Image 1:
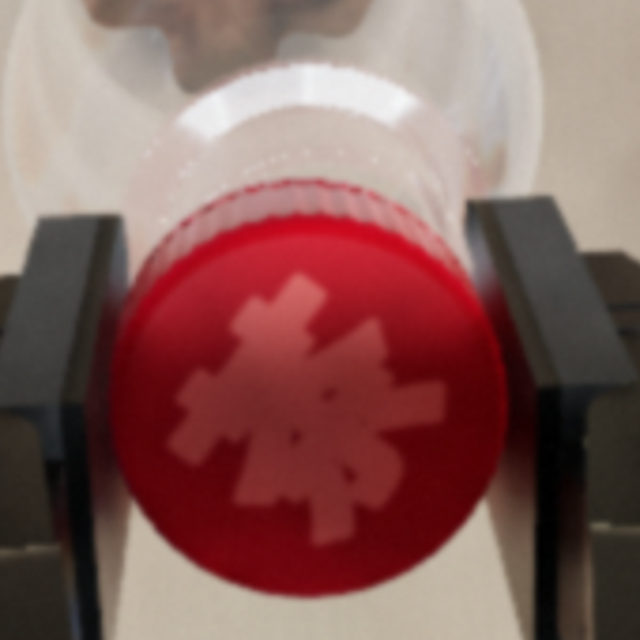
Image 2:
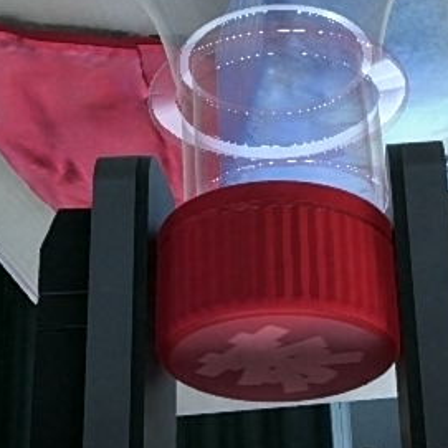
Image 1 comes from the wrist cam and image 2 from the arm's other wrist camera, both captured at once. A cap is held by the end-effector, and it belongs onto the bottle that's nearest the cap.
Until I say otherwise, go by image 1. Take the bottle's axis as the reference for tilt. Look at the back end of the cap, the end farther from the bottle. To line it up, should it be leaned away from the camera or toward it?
Away
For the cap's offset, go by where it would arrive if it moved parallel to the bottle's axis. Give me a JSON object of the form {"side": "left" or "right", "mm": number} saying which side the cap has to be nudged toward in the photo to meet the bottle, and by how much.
{"side": "right", "mm": 2.5}
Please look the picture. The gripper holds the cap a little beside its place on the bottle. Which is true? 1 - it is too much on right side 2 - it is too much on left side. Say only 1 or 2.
2
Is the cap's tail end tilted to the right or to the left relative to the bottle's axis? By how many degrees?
1° left
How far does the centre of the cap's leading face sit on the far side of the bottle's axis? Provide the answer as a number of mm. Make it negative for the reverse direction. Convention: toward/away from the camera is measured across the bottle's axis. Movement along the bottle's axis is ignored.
3.9
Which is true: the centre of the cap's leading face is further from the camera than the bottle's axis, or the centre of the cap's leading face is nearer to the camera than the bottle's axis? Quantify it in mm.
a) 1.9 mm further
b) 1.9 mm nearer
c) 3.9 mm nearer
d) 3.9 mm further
d
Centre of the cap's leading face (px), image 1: [301, 358]
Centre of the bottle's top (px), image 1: [320, 297]
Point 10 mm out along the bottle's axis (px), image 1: [330, 339]
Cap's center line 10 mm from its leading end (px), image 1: [304, 392]
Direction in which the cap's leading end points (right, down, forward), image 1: [0.01, -0.19, 0.98]
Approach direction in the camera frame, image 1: [-0.03, -0.28, 0.96]
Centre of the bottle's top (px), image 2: [287, 209]
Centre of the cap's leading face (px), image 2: [276, 242]
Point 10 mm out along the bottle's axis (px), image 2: [293, 286]
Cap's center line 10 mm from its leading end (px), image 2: [277, 315]
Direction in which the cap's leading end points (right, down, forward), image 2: [-0.03, -0.88, 0.47]
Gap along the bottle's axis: 2.3 mm
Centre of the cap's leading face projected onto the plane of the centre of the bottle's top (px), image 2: [275, 225]
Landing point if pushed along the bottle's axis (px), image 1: [299, 348]
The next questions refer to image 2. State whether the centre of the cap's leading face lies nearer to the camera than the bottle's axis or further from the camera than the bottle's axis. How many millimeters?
4.3 mm further
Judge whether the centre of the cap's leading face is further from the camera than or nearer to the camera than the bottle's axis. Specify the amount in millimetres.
4.3 mm further
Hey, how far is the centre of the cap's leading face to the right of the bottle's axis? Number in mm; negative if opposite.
-1.7
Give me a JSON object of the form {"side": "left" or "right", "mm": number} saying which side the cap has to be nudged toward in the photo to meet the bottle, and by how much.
{"side": "right", "mm": 1.7}
